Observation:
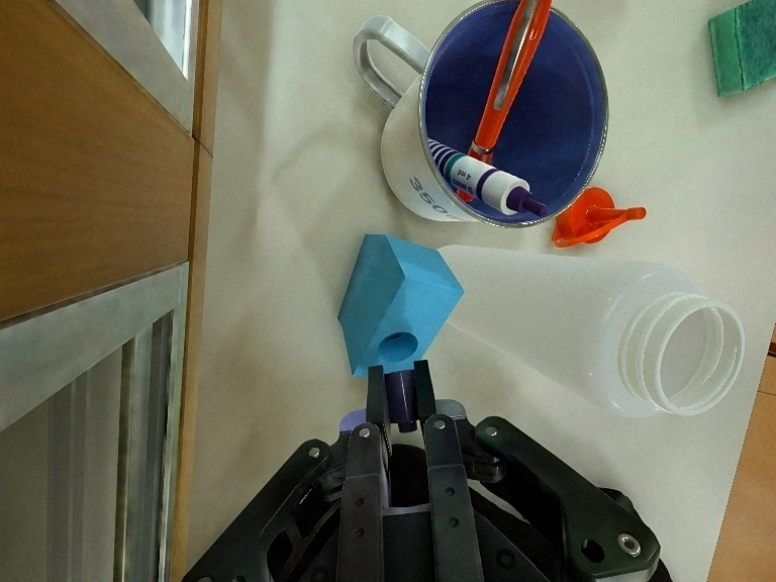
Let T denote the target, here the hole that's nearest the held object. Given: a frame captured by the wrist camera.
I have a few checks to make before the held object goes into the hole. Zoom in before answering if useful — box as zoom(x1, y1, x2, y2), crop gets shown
zoom(340, 340, 480, 480)
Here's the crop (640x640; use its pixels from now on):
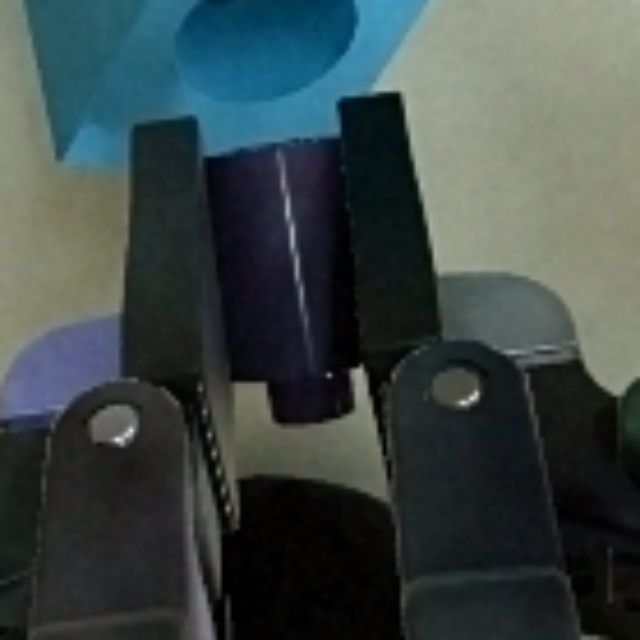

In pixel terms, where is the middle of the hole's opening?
(266, 37)

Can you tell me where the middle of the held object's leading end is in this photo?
(272, 144)

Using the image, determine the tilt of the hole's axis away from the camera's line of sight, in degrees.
48.2 degrees

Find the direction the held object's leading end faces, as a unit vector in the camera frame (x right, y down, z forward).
[-0.15, -0.97, 0.19]

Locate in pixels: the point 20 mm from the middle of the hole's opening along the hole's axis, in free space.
(315, 173)

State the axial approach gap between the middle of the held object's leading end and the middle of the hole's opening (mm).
13.2 mm

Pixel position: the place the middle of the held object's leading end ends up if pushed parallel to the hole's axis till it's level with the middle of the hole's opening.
(242, 56)

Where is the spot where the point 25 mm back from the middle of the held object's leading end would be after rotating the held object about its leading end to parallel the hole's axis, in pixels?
(338, 341)

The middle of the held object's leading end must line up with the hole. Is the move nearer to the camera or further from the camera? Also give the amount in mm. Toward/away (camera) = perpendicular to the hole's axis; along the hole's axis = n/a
nearer, 1.8 mm

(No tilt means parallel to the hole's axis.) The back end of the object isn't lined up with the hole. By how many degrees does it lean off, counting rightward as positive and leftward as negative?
-10.4°

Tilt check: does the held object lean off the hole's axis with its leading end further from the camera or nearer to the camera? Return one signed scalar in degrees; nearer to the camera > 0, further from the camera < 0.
40.0

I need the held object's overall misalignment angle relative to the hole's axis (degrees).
41.2 degrees

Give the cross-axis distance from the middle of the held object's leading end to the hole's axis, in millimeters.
3.7 mm
